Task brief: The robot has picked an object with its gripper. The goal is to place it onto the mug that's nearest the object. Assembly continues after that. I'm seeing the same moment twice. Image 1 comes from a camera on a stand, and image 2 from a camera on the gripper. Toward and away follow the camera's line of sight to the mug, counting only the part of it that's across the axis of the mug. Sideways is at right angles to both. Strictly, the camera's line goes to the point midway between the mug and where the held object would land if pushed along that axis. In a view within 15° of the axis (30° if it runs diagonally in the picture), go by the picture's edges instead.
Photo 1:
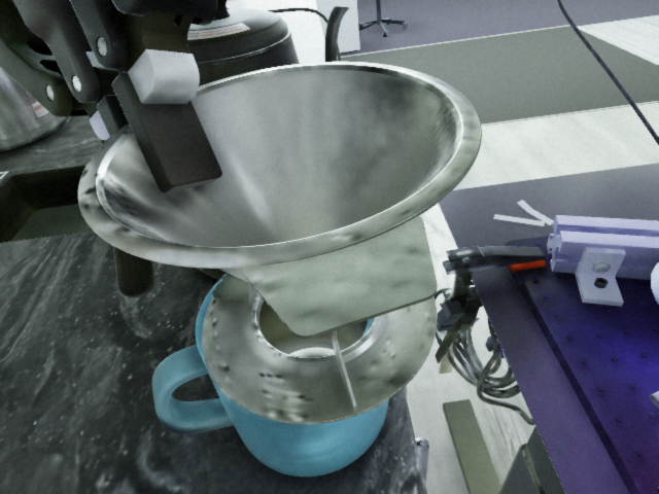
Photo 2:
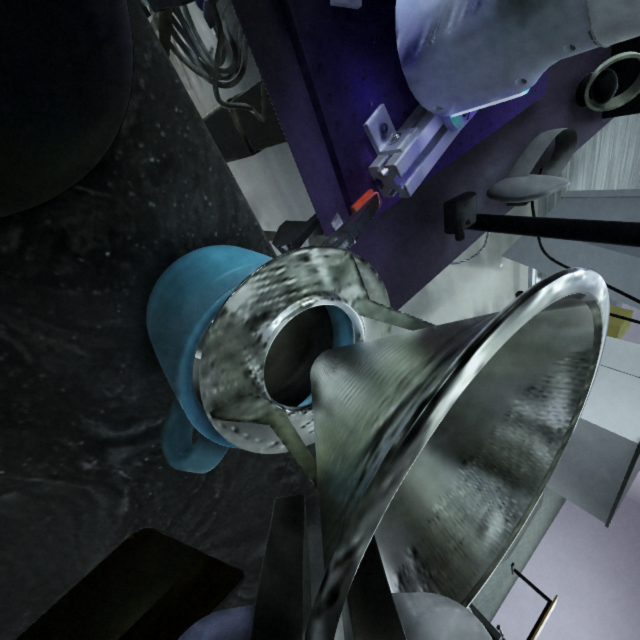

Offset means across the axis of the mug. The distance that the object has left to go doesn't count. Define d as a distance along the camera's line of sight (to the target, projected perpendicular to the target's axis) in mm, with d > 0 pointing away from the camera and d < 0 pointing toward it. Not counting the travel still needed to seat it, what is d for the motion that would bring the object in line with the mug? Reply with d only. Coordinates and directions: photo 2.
-9
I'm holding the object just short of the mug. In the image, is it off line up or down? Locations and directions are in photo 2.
up
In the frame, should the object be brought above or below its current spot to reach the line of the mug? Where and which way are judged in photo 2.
Below
